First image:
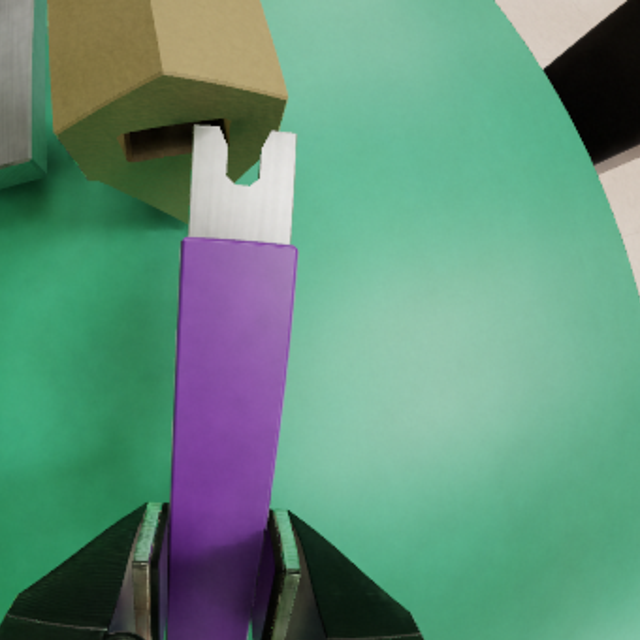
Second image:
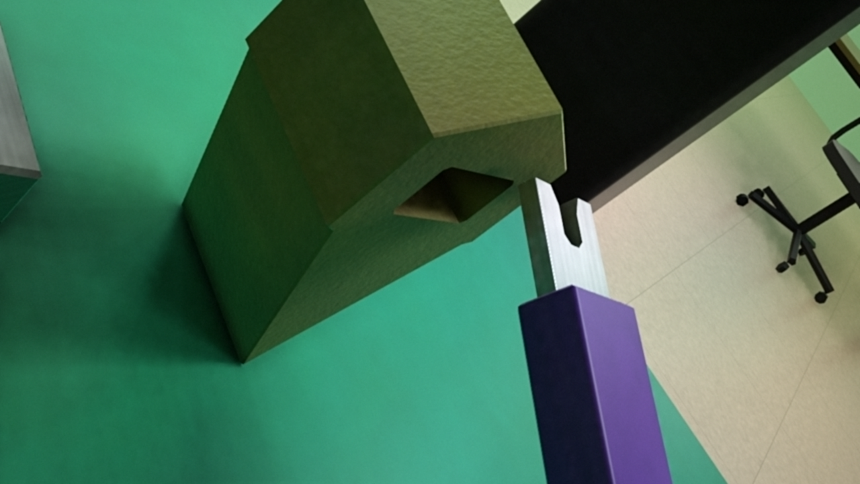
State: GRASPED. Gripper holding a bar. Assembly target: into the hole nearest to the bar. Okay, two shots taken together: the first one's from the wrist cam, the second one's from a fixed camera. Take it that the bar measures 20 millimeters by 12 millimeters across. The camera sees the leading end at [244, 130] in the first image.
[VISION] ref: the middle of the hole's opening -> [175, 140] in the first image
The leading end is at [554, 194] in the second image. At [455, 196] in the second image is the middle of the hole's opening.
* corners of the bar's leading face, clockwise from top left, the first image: [193, 124], [297, 133], [293, 138], [194, 130]
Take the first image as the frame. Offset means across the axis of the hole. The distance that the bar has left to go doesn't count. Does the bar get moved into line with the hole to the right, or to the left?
left
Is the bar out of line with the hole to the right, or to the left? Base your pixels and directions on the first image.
right
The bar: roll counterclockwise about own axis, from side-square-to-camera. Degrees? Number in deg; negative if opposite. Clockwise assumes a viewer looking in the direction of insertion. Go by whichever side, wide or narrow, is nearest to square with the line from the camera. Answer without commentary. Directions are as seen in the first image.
-3
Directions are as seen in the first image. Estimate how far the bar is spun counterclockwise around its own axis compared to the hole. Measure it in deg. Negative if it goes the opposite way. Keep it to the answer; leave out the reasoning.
1
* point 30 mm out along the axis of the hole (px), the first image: [197, 276]
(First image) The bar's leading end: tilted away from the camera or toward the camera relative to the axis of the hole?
toward
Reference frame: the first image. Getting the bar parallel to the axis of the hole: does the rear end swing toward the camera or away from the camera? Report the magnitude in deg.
toward, 12°
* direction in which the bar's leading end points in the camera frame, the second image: [-0.12, -0.91, 0.40]
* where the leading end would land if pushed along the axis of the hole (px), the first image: [239, 105]
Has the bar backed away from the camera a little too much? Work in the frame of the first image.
No
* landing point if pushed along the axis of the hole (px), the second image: [540, 167]
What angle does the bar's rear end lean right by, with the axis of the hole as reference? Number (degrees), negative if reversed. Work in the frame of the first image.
-12
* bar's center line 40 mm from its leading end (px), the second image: [597, 414]
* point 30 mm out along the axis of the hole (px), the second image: [531, 346]
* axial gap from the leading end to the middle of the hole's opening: 5.8 mm
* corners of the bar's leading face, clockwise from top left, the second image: [516, 184], [535, 175], [590, 203], [572, 211]
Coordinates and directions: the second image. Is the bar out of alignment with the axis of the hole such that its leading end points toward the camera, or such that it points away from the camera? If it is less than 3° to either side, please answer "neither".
away
